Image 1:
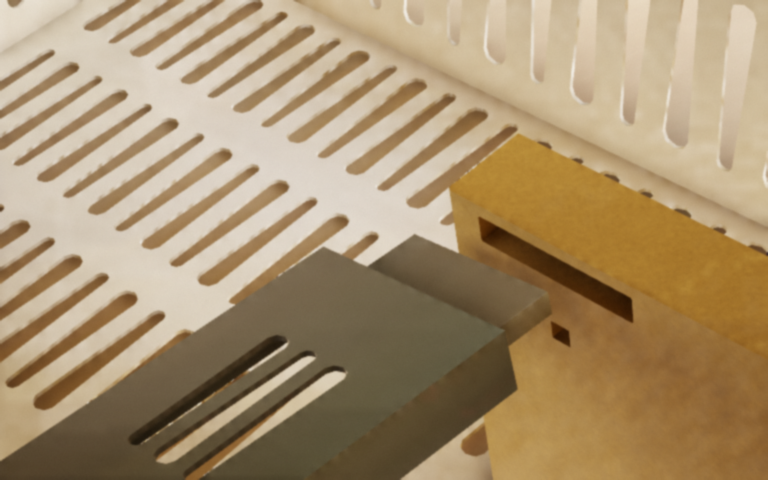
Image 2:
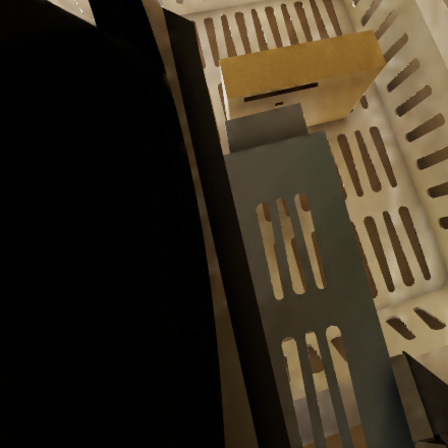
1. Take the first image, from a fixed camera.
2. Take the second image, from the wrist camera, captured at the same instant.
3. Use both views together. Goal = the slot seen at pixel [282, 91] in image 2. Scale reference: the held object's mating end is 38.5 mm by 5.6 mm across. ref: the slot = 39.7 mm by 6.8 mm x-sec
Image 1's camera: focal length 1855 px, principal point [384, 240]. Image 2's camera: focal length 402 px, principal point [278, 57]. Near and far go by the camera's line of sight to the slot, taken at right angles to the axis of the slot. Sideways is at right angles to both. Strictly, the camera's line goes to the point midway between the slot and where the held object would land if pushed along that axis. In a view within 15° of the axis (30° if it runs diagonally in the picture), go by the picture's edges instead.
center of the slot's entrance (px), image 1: [553, 268]
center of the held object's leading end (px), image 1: [480, 273]
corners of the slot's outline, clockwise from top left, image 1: [478, 215], [631, 298], [633, 323], [481, 240]
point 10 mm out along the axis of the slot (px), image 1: [519, 296]
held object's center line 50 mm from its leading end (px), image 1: [290, 408]
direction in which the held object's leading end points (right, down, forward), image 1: [0.73, -0.49, 0.48]
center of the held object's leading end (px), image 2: [263, 113]
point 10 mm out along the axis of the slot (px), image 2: [287, 110]
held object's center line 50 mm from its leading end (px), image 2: [286, 219]
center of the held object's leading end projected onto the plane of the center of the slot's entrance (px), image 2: [259, 97]
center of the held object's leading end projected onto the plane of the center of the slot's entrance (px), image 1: [509, 249]
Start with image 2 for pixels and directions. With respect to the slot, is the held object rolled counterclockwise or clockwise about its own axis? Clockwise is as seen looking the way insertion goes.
counterclockwise
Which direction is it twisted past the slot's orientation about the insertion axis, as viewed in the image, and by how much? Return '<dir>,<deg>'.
counterclockwise,9
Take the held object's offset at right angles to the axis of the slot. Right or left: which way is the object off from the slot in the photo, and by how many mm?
Left, 12 mm
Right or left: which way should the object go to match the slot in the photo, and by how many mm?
Right, 12 mm
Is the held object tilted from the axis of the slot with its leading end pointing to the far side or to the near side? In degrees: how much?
far side, 3°
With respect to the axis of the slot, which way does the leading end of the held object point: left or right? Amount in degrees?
right, 1°
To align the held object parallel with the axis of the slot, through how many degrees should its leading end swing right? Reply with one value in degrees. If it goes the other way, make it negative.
-1
